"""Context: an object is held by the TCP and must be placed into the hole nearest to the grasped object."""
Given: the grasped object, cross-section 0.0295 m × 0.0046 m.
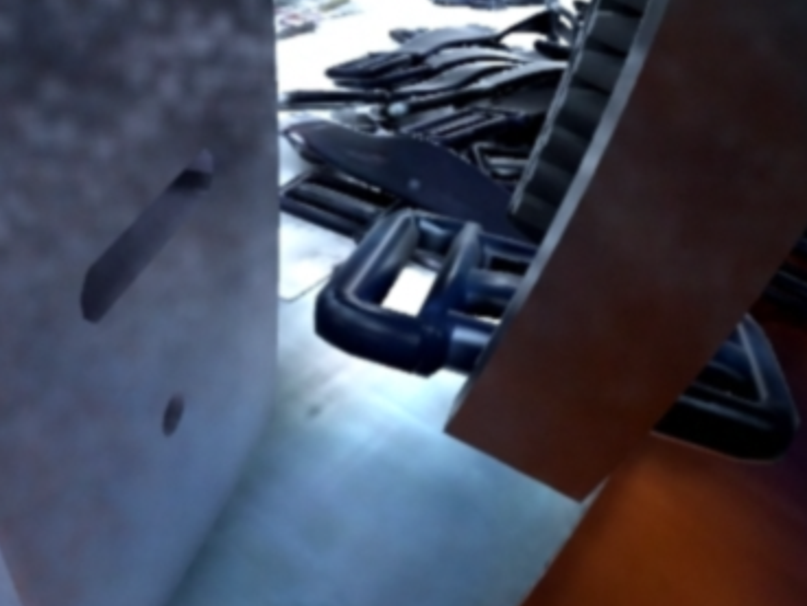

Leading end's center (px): (350, 261)
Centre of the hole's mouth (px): (156, 226)
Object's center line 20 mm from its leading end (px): (553, 316)
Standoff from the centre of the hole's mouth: 2.20 cm
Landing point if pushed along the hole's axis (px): (145, 220)

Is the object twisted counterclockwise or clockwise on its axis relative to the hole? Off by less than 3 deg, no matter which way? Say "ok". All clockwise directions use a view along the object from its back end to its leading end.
Clockwise

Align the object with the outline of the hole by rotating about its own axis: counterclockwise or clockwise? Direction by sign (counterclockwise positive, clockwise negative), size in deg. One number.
+11.0

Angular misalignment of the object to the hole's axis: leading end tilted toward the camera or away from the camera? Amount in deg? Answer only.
2.1 deg away

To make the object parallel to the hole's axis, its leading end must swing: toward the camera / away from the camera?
Toward

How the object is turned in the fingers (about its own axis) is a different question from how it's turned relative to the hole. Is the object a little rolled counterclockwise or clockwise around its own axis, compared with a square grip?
Clockwise
